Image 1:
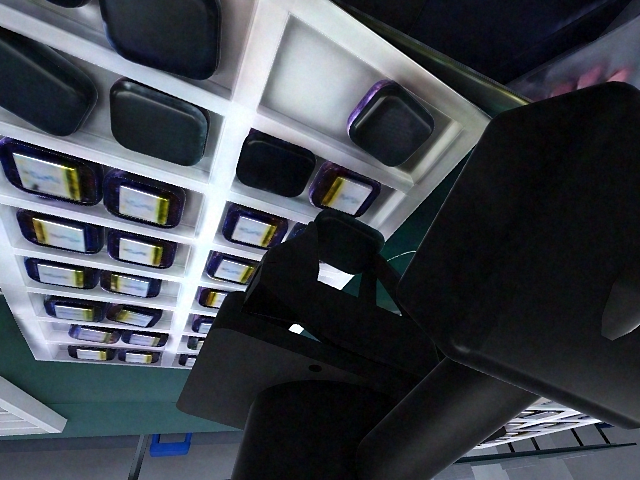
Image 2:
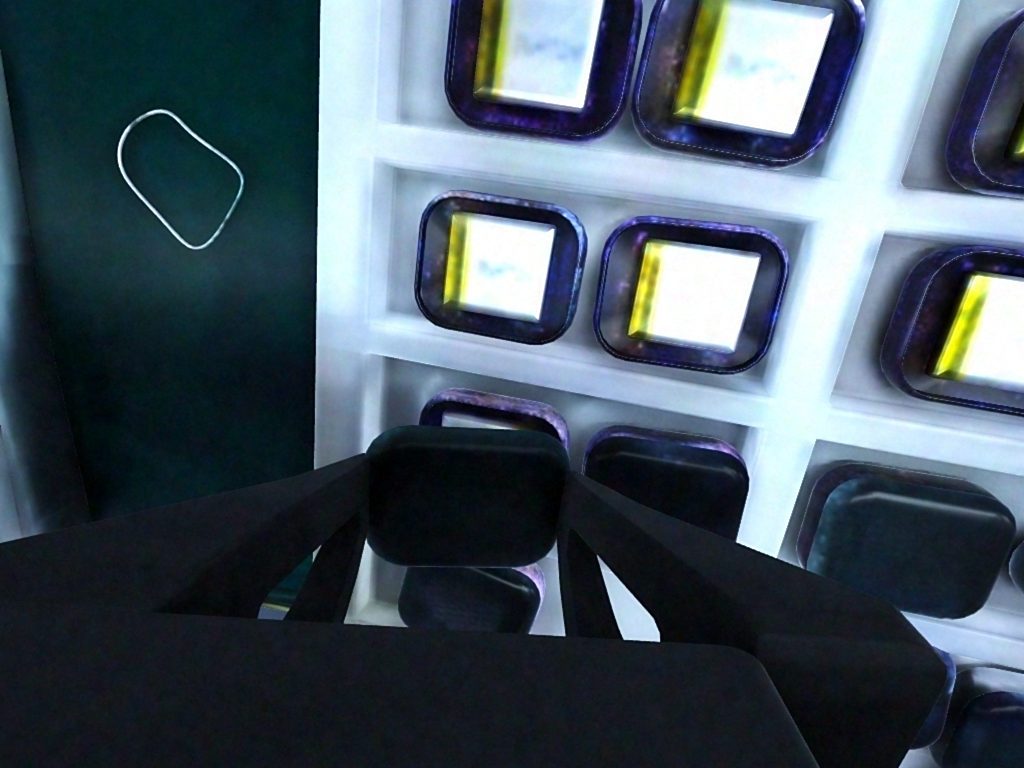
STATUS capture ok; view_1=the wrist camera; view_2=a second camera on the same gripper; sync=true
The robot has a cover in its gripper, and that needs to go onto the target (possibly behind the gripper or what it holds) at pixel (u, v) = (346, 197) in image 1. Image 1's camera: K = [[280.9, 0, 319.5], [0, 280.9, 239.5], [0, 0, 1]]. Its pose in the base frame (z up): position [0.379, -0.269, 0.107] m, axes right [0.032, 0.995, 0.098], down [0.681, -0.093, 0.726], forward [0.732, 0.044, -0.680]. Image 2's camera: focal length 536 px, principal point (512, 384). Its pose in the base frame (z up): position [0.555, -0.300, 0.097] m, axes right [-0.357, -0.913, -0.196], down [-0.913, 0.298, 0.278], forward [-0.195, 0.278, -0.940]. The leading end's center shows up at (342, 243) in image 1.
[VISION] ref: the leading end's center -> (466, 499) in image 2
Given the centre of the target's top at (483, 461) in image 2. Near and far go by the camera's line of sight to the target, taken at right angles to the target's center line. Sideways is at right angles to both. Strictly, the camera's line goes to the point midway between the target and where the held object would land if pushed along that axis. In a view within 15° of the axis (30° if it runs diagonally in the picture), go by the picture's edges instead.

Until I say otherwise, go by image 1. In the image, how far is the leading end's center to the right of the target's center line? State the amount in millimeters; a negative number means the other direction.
-9.4
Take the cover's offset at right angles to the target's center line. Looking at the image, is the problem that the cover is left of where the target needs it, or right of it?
It's left of it.
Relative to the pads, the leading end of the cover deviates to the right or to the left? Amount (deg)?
Unclear from this view: somewhere between 4.0 deg left and 33.0 deg right. A closer look or another angle would help.
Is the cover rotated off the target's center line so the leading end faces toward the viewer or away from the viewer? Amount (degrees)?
away, 16.8 deg
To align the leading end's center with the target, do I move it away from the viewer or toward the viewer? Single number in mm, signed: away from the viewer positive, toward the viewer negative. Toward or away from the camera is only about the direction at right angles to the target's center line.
-3.8
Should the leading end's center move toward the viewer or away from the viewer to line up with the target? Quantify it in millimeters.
toward, 3.8 mm
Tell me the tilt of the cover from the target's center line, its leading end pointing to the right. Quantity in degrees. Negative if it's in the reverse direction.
9.3
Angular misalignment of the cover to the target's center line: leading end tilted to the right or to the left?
right
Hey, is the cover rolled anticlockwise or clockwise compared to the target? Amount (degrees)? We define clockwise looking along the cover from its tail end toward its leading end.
anticlockwise, 0.4 deg
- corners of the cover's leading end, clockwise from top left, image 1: (324, 202), (391, 237), (358, 278), (297, 249)
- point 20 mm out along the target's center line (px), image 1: (351, 216)
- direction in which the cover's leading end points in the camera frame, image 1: [0.13, -0.54, 0.83]
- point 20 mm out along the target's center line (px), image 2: (465, 492)
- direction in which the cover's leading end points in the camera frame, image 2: [-0.10, -0.42, 0.90]
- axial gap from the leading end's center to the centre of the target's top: 38.3 mm
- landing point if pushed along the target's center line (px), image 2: (501, 437)
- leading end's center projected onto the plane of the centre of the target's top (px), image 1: (334, 204)
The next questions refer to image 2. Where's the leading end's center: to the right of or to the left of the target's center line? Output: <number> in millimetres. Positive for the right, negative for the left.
1.2
